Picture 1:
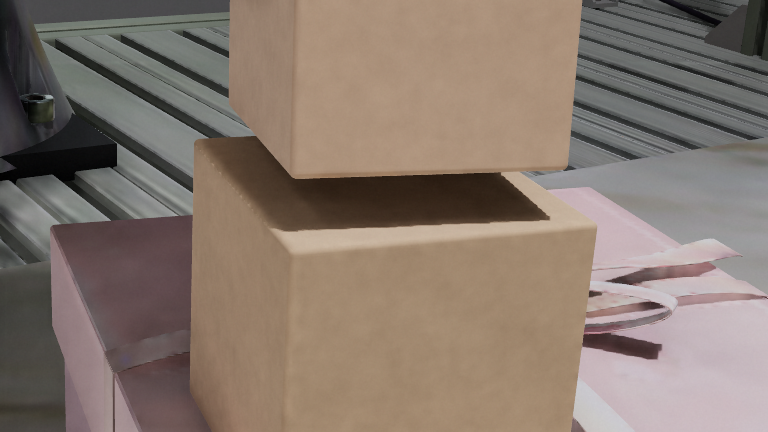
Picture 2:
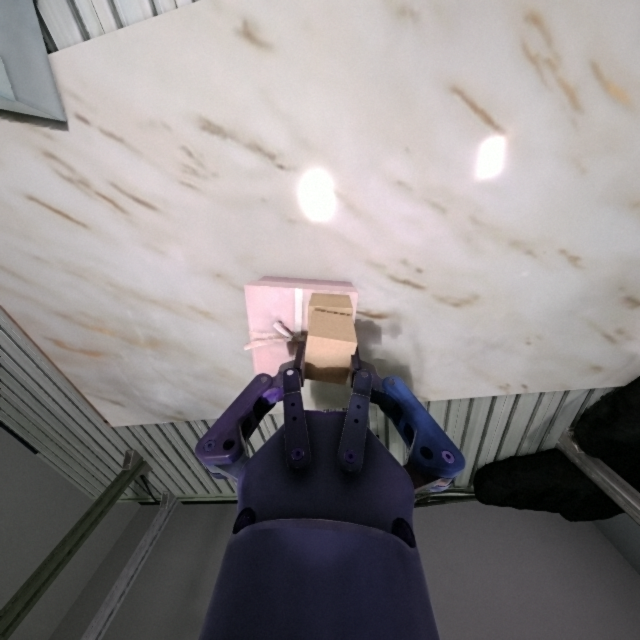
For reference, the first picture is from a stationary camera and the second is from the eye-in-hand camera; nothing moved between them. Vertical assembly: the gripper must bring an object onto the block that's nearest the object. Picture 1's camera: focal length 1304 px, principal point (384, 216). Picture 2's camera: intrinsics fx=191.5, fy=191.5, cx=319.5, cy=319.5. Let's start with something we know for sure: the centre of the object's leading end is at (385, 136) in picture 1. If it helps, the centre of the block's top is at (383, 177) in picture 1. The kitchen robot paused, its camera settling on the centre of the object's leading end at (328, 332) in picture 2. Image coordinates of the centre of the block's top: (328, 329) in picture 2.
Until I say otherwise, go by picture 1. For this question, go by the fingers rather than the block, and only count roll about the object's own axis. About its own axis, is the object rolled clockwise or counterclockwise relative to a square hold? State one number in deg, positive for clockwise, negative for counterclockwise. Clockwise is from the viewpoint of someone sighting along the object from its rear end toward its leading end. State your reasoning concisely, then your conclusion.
Across its leading end, its midline runs from (255, 139) to (507, 133)
Square in the fingers, that would run from (262, 144) to (497, 129)
So it's rolled about 10° clockwise
Answer: 10
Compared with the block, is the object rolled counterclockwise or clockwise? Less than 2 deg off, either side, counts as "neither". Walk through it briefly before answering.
Across its leading end, its midline runs from (255, 139) to (507, 133)
Matched to the block, that would run from (259, 142) to (501, 131)
So it's rolled about 6° clockwise
Answer: clockwise
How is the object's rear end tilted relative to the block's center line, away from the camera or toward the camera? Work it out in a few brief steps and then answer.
If it were straight, the object would be seen about 74° from end-on
It's seen about 77° from end-on
Its rear end leans 77 - 74 = 3° away from the camera, so its leading end points toward the camera
Answer: away
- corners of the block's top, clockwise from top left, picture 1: (191, 137), (452, 124), (603, 223), (289, 250)
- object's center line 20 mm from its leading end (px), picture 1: (391, 9)
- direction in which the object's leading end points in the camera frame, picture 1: [-0.05, 0.96, 0.28]
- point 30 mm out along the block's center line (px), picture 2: (328, 343)
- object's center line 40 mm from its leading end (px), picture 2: (327, 356)
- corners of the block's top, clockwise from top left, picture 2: (307, 305), (353, 308), (348, 350), (306, 347)
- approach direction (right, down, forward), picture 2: [0.05, -0.42, 0.90]
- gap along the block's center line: 6.5 mm
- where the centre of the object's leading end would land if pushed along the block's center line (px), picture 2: (328, 329)
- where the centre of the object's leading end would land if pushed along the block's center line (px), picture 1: (382, 175)
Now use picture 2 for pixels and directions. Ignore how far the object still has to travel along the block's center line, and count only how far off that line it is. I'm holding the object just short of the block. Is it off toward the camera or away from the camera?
It's off away from the camera.
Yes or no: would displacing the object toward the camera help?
Yes
